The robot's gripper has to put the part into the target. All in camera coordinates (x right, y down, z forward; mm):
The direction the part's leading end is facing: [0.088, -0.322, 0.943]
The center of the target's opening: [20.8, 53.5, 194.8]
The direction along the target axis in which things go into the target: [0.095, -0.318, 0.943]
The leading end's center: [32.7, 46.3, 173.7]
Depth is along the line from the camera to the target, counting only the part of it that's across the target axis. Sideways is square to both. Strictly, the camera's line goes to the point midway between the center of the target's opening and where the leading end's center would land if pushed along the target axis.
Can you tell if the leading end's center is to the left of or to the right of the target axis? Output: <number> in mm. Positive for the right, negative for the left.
14.9
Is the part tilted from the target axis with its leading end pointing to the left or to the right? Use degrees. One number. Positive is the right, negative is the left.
0
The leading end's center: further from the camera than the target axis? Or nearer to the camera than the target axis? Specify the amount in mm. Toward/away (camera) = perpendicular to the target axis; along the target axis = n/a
12.0 mm nearer
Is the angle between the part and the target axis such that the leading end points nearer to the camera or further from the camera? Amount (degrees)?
0°
